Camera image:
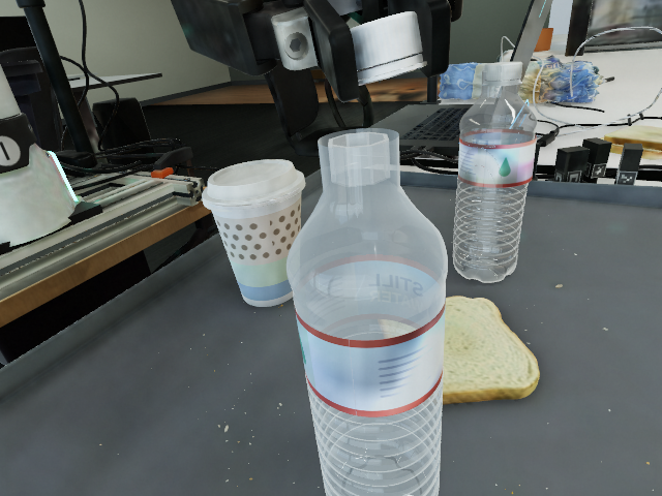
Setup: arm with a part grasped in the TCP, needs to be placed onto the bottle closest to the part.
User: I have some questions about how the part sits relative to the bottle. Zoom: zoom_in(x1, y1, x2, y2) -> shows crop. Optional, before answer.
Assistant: zoom_in(290, 0, 500, 210)
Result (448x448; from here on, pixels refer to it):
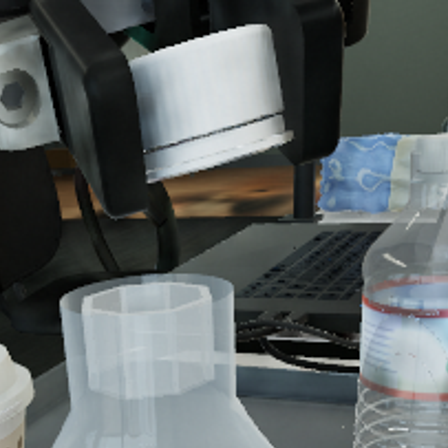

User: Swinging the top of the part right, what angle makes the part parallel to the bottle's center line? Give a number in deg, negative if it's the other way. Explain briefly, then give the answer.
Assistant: Lower end at (207, 164)
10 mm back along its center line: (193, 95)
If it were straight, that would be at (205, 93)
The difference has a component of 11.5 px left
At about 6.67 px/mm, that's 11.5 / 6.67 = 1.7 mm
Its top leans asin(1.7 / 10) = 10° that way, so its lower end points right
Answer: 10

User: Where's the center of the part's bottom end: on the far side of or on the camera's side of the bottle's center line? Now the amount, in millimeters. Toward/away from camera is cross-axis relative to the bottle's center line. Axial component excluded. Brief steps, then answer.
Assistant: Lower end at (207, 164), bottle at (145, 297)
Gap along the axis ≈ 17.8 mm
Pushed straight on, it lands at (210, 279)
Its miss has a component of 12.9 px away from the camera
Scale that way ≈ 1.44 px/mm
Offset = 12.9 / 1.44 = 9.0 mm
Answer: 9.0 mm to the far side

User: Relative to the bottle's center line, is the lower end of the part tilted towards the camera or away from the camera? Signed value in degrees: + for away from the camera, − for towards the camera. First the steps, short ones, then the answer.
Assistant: If it were straight, the part would be seen about 84° from end-on
It's seen about 88° from end-on
Its top leans 88 - 84 = 4° away from the camera, so its lower end points towards the camera
Answer: -4
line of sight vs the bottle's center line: 77 degrees
